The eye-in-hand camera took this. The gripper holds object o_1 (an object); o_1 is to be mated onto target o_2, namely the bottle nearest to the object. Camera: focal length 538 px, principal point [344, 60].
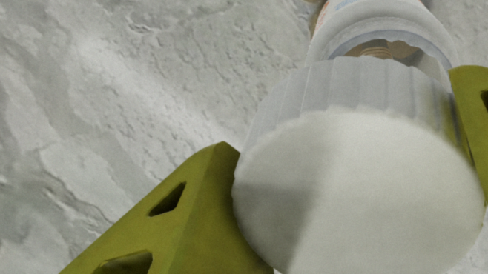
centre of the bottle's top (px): [387, 101]
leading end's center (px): [360, 153]
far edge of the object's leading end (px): [374, 234]
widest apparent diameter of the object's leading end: 225 px
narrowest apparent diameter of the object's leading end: 179 px
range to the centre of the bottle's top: 13.0 cm
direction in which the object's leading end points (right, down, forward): [0.06, -0.48, 0.88]
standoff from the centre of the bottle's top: 31.0 mm
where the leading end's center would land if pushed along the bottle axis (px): [357, 99]
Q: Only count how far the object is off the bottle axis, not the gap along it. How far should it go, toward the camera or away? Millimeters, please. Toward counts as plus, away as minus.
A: -1.5 mm
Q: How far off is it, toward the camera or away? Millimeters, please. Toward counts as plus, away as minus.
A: +1.5 mm
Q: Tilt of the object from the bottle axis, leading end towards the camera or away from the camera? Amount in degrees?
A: towards, 13°
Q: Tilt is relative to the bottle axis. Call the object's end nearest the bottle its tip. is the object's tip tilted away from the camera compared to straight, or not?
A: no
